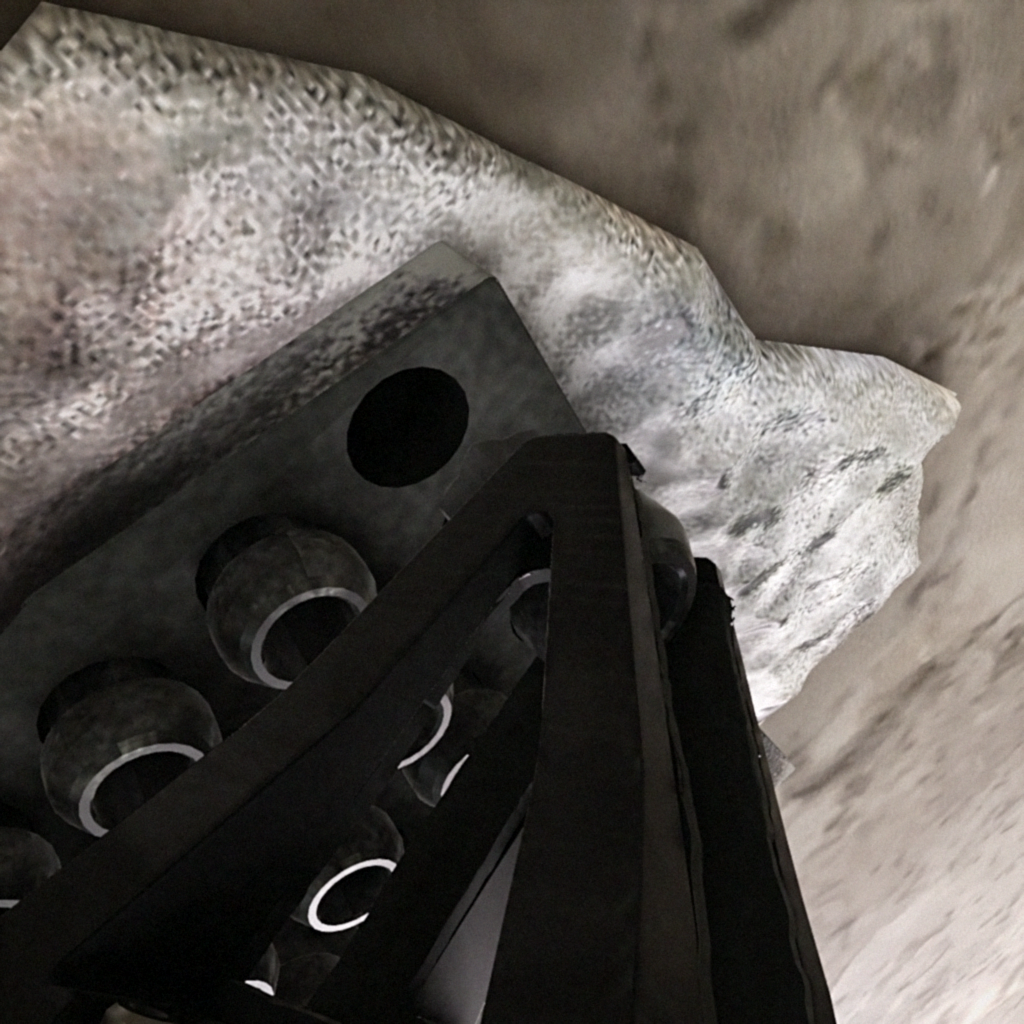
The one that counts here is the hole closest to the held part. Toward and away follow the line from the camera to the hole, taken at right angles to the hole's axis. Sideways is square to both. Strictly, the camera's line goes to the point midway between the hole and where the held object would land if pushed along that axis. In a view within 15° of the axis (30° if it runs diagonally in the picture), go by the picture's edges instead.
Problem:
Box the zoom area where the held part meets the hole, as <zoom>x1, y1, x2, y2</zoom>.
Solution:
<zoom>270, 310, 600, 640</zoom>
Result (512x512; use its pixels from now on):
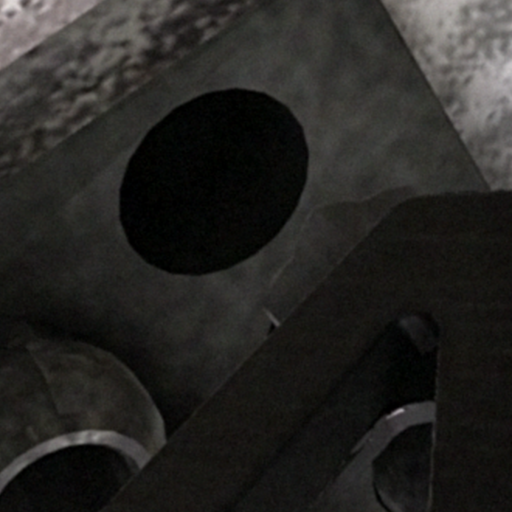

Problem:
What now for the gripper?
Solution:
Shift the held part 3 mm down in the image and 2 mm towards the camera. Then push it straight in.
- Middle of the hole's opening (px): x=216, y=184
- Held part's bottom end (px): x=352, y=274
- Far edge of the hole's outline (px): x=271, y=238
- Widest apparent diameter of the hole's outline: 209 px
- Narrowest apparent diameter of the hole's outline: 163 px
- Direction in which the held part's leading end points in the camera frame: [-0.54, -0.50, 0.67]
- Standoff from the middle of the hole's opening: 18 mm
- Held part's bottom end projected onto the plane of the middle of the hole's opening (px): x=251, y=175
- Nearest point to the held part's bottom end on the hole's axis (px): x=315, y=285
